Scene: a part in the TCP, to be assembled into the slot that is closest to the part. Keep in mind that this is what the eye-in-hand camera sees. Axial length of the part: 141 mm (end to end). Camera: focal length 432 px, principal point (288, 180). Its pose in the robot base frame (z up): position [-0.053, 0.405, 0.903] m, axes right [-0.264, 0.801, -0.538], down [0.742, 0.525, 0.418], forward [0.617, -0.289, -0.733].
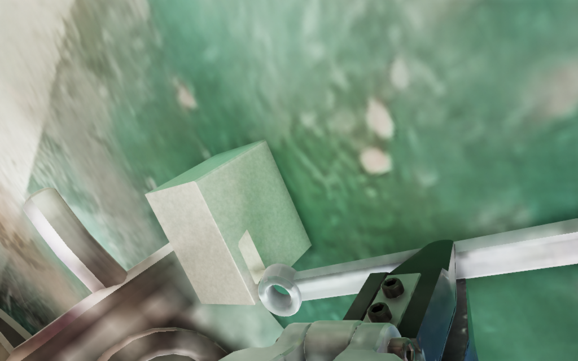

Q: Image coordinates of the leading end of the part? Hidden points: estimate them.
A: (262, 294)
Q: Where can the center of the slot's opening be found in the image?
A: (251, 257)
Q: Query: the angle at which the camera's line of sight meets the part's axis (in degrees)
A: 56°
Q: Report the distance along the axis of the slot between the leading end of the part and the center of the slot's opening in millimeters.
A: 2.1 mm
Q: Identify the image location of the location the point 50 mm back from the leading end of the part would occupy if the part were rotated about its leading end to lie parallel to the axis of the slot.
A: (369, 294)
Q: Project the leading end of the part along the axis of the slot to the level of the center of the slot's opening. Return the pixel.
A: (258, 294)
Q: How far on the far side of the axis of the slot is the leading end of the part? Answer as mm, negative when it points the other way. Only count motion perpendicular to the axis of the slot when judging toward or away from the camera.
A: +3.5
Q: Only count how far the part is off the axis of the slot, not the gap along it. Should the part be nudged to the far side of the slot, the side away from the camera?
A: No
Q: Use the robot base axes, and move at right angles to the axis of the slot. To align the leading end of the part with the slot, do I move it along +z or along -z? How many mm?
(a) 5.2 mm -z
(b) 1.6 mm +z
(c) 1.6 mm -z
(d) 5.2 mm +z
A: a
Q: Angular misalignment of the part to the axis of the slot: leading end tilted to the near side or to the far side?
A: Near side
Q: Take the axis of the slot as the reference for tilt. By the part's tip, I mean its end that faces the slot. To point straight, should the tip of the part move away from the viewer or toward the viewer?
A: away
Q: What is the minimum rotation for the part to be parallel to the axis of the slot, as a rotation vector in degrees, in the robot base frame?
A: [9, 9, 0]
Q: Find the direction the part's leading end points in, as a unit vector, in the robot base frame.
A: [0.70, -0.68, 0.22]
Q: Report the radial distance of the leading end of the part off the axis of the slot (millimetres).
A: 15.3 mm
